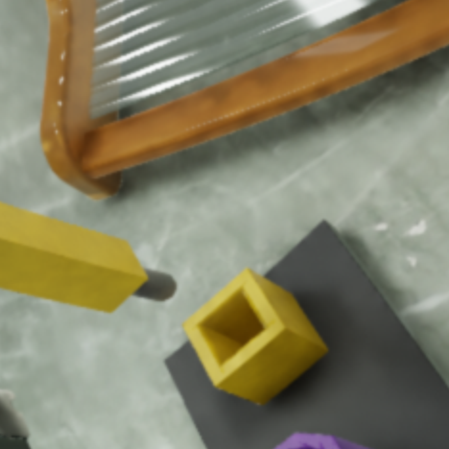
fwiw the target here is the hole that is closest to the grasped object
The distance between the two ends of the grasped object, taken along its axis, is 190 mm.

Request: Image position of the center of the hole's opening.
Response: [231, 326]
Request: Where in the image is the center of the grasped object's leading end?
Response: [168, 288]
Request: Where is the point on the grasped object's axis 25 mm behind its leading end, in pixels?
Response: [112, 275]
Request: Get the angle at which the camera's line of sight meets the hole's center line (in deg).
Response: 35
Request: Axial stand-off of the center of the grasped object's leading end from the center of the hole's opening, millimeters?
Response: 30.4 mm
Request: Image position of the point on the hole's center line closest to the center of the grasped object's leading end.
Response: [177, 298]
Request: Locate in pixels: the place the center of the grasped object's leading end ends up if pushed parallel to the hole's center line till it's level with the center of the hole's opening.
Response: [223, 317]
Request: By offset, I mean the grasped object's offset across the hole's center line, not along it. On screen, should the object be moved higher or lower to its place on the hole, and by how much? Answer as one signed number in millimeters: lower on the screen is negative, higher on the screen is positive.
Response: -1.3 mm
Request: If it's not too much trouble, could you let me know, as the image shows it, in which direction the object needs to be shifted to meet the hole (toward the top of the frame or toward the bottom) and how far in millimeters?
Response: Toward the bottom of the frame, 1.3 mm
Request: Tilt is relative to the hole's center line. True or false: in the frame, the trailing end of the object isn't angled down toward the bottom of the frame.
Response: False
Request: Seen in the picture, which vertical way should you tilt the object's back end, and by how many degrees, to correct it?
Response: Up, 8°
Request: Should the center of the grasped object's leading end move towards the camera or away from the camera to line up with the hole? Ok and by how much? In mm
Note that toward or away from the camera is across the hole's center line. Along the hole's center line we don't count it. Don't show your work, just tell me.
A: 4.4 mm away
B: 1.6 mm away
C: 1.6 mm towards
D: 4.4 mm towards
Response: D
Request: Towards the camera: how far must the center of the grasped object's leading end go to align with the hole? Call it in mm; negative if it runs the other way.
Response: 4.4
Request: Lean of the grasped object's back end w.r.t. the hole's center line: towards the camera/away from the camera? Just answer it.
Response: Towards
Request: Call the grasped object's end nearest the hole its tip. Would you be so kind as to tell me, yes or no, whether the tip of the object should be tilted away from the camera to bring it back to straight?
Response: No
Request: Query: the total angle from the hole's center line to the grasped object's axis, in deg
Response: 9
